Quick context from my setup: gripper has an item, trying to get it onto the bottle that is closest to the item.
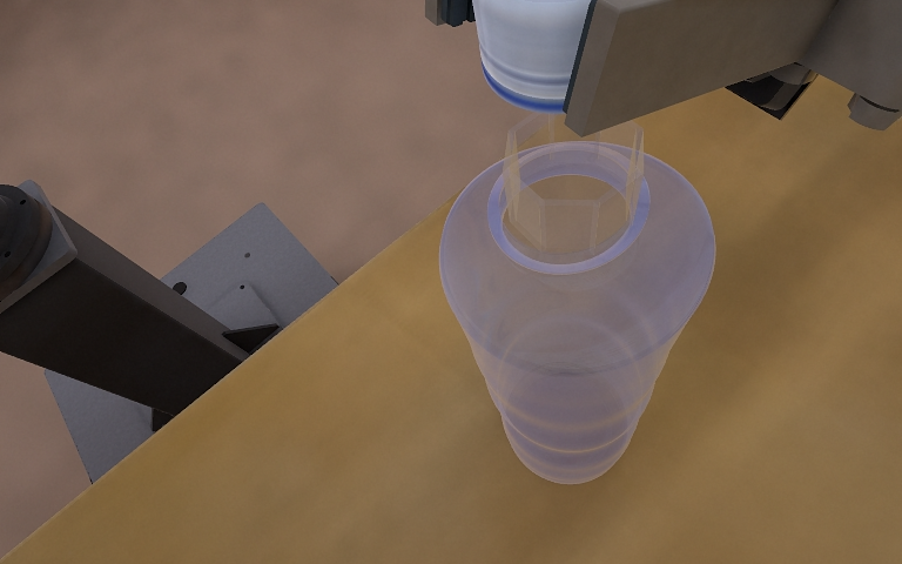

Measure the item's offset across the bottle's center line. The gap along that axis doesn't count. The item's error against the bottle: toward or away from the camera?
Away
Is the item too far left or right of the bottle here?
left
